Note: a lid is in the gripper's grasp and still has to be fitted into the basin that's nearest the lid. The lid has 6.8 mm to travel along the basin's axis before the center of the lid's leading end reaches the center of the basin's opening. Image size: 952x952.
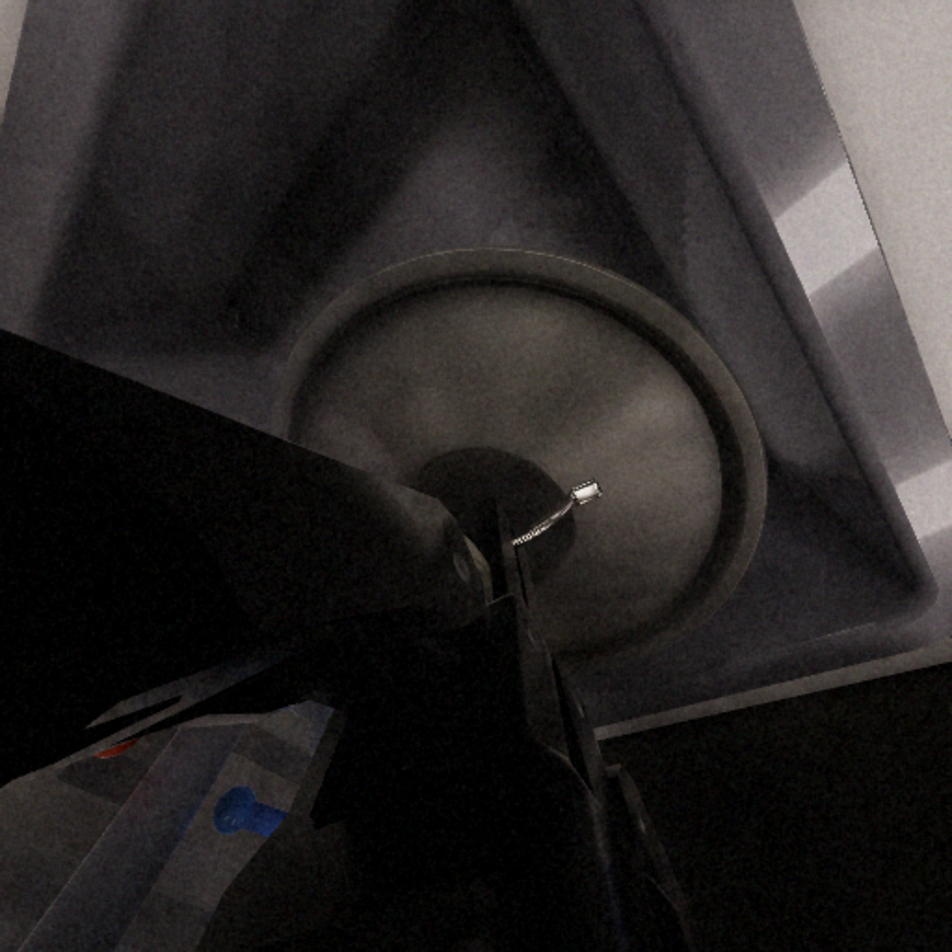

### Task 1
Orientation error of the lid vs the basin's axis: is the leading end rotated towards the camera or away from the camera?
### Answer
away

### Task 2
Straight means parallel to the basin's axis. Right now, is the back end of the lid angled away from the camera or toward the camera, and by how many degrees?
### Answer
Toward the camera, 1.7 degrees

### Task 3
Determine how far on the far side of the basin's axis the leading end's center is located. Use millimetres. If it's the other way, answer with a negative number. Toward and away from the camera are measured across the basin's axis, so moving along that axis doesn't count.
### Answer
0

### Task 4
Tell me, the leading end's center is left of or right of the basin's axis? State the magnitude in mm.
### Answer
right, 2 mm

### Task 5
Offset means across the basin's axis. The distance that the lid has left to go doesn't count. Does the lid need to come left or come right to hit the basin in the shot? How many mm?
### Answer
Left, 2 mm

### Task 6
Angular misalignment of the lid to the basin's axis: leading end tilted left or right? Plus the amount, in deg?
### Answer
right, 6.3 deg

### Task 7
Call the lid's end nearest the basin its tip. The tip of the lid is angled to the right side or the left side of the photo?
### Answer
It is angled to the right side.

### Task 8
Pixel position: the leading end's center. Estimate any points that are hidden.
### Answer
[492, 504]

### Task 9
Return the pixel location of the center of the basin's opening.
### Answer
[487, 487]

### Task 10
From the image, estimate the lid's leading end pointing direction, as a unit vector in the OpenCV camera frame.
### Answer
[0.24, -0.49, 0.84]

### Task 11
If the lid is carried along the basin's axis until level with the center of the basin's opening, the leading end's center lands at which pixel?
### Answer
[494, 490]
